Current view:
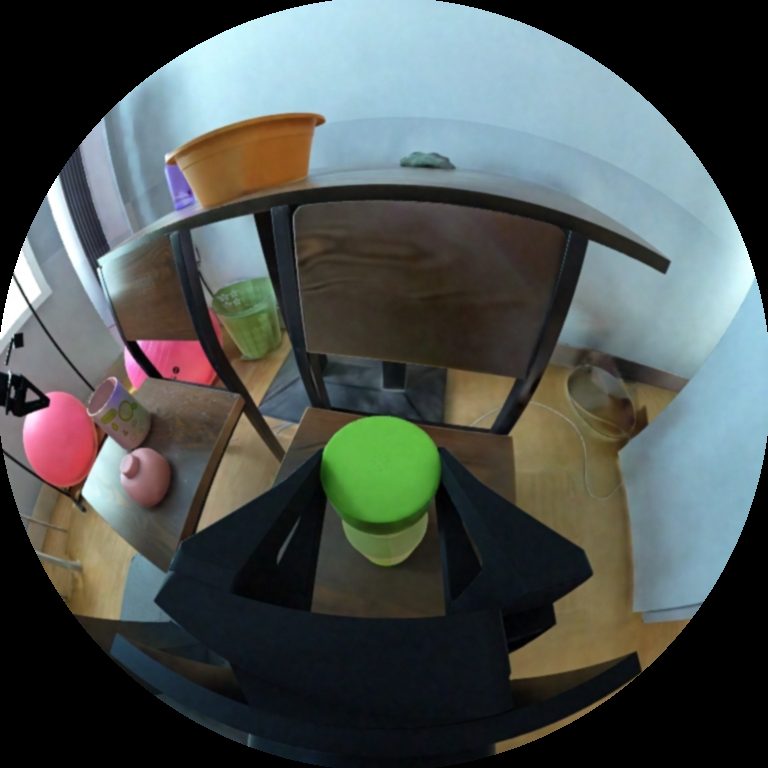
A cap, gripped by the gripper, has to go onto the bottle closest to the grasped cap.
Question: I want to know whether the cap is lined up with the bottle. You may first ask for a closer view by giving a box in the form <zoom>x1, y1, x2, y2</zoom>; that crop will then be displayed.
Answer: <zoom>280, 390, 490, 600</zoom>
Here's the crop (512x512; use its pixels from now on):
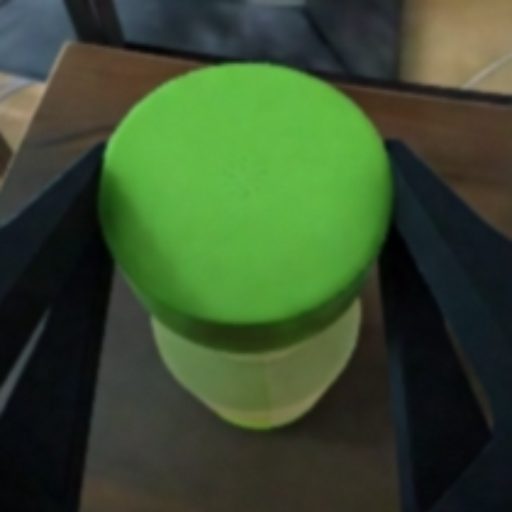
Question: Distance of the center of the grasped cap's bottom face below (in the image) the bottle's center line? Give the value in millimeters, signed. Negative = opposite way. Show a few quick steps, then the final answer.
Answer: Bottom at (247, 230), bottle at (253, 284)
Gap along the axis ≈ 62.2 mm
Pushed straight on, it lands at (254, 300)
Its miss has a component of 16.0 px down in the image
Scale that way ≈ 3.42 px/mm
Offset = 16.0 / 3.42 = 4.7 mm
Final answer: 4.7
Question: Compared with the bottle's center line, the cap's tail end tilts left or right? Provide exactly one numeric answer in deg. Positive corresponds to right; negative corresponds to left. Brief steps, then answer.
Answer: Bottom at (247, 230)
20 mm back along its center line: (244, 184)
If it were straight, that would be at (243, 191)
The difference has a component of 0.7 px right
At about 6.23 px/mm, that's 0.7 / 6.23 = 0.1 mm
Its tail end leans asin(0.1 / 20) = 0° that way
Final answer: 0
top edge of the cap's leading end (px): (248, 123)
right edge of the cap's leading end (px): (375, 227)
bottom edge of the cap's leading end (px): (246, 355)
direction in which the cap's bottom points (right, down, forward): [0.02, 0.70, 0.72]
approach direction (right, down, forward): [0.02, 0.65, 0.76]
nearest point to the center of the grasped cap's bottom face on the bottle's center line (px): (245, 208)
